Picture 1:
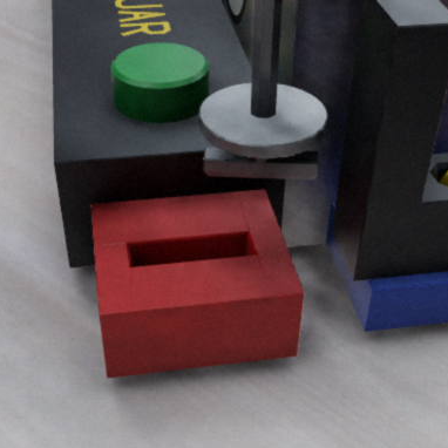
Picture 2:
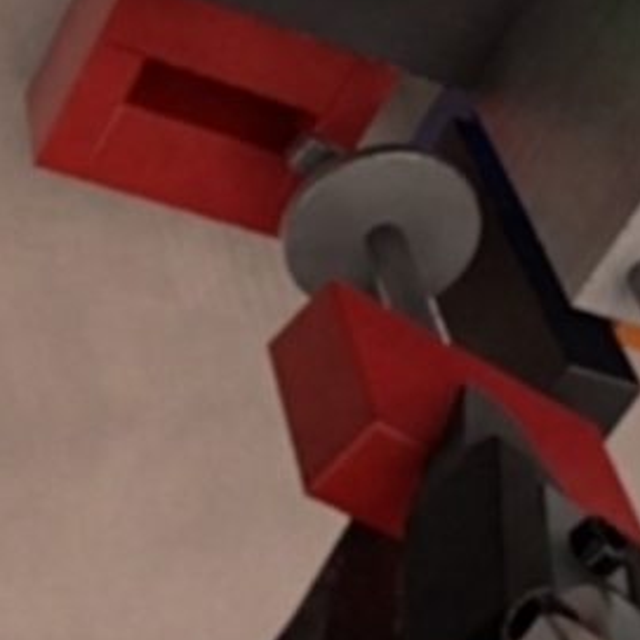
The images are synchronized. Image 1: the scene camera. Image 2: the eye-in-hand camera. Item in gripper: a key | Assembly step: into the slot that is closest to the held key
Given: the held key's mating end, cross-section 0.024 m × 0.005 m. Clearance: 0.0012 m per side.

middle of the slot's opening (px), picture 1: x=191, y=248
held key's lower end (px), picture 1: x=260, y=174
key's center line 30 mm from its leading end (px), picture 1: x=266, y=40
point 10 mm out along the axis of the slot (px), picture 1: x=190, y=211
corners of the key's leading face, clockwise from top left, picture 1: x=206, y=167, x=315, y=171, x=315, y=182, x=204, y=178
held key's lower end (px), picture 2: x=360, y=173
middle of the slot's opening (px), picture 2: x=224, y=110
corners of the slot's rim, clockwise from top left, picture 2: x=147, y=57, x=321, y=117, x=297, y=159, x=124, y=102
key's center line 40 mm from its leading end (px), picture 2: x=429, y=364
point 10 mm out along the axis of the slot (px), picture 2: x=236, y=149
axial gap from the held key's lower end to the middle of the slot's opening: 14.5 mm
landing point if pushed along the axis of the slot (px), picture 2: x=338, y=116
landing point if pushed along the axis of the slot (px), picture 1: x=257, y=228
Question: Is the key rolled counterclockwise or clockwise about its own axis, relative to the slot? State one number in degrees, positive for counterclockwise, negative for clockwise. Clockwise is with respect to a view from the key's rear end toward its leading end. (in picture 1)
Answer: -13
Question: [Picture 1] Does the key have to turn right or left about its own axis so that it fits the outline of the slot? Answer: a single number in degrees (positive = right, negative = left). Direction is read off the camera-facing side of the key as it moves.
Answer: 13
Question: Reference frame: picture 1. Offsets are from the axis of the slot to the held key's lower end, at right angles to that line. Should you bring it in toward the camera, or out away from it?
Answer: In toward the camera
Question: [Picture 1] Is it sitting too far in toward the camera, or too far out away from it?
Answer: Too far out away from it
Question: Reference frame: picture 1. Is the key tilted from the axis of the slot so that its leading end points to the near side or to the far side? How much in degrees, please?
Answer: 0°
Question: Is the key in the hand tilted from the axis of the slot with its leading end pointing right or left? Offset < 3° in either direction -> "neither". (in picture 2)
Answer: neither
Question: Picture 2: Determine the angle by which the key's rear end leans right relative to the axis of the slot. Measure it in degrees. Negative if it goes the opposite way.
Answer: 0
